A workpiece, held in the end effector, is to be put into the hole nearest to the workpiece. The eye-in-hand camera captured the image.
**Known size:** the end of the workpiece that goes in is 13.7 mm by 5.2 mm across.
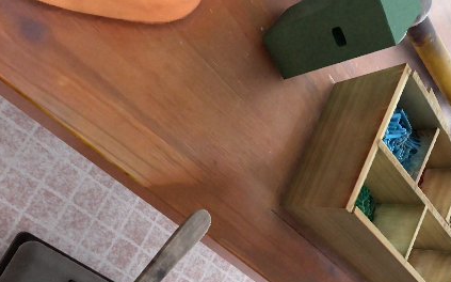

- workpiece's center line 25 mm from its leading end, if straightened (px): [180, 246]
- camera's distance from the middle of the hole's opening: 31.1 cm

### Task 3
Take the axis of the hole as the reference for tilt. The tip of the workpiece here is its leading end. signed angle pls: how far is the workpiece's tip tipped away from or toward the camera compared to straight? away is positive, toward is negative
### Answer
+14°

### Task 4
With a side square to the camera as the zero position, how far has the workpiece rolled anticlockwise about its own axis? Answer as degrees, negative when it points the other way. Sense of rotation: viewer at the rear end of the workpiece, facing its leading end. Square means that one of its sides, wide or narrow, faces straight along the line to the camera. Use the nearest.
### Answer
-28
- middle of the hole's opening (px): [339, 36]
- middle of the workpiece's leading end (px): [206, 213]

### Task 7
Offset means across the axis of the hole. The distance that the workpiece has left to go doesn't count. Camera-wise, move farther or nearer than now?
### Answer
Farther

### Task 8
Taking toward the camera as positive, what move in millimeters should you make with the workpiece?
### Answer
-6 mm
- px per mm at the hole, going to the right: 1.4
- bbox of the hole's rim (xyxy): [331, 26, 346, 46]

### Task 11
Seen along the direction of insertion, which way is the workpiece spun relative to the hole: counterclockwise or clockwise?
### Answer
It's spun counterclockwise.

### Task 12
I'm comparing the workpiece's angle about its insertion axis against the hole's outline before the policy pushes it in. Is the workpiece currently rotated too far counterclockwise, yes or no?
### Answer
Yes.
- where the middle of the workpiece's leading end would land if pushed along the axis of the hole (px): [350, 32]
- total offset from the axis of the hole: 8 mm
